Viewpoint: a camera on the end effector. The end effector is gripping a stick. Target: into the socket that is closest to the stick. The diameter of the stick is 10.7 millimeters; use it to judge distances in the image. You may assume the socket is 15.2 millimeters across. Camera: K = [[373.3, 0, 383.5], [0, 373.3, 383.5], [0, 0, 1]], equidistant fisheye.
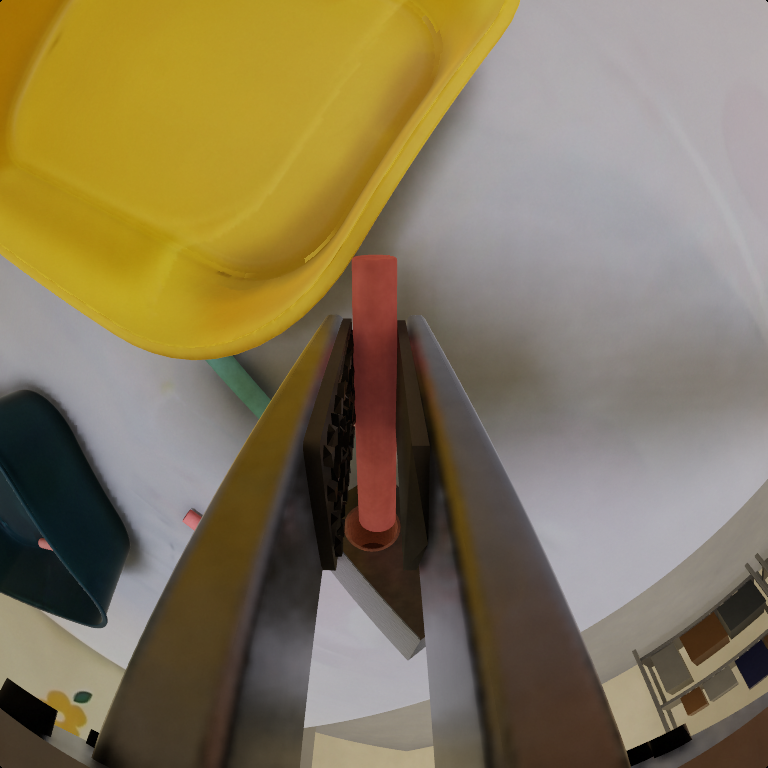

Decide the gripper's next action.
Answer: Tilt the stick's rear end 14.3° toward the viewer, pivoting on its leading end. Then slide it straight in.

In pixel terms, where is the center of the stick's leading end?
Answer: (377, 519)

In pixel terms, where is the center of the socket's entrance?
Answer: (372, 526)

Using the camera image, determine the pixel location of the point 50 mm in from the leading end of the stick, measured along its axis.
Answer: (375, 361)

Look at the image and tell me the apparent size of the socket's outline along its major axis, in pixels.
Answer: 51 px

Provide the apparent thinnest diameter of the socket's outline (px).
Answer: 44 px

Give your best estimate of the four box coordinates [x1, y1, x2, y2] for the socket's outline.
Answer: [346, 504, 397, 548]

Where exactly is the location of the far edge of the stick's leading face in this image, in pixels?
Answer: (377, 506)

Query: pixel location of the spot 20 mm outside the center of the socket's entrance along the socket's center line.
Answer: (371, 490)

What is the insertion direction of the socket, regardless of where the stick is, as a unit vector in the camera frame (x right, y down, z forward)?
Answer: [-0.01, 0.76, 0.65]

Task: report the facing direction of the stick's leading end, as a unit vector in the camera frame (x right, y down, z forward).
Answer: [0.00, 0.90, 0.44]

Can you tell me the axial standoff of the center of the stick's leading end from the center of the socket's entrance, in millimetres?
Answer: 2.9 mm

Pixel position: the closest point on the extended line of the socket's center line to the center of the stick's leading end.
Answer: (372, 521)

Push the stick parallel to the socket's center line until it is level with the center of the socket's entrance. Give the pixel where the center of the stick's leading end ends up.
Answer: (377, 523)

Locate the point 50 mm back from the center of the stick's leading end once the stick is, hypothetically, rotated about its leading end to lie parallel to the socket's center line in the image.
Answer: (377, 393)

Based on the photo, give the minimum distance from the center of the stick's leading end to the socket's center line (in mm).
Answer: 1.7 mm

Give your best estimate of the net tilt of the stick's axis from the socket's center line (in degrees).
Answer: 14.3°
